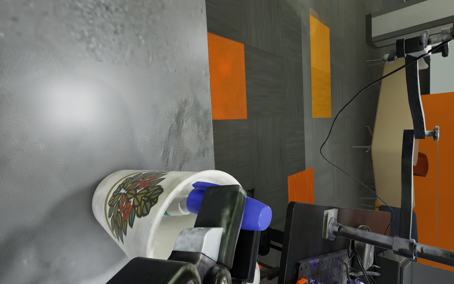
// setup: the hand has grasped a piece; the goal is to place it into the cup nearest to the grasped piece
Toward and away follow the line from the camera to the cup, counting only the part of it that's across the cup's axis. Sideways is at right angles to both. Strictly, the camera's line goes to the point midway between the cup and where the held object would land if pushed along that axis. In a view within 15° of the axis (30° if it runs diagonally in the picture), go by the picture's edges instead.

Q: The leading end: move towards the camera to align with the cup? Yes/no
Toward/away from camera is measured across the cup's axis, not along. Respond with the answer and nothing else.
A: no
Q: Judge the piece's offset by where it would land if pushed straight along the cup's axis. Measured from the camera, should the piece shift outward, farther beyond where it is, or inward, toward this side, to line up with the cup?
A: Outward
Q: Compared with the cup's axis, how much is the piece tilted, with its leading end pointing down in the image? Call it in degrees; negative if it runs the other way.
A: 1
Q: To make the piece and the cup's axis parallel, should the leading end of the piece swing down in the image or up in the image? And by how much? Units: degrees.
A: up, 1°
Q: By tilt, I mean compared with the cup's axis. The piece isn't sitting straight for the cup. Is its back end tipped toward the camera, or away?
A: Away
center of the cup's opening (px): (209, 236)
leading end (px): (197, 199)
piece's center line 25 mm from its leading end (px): (227, 208)
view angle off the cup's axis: 46°
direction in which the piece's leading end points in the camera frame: [-0.76, -0.02, 0.65]
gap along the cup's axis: 3.7 mm
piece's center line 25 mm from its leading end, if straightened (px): (225, 208)
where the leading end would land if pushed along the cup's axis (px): (193, 198)
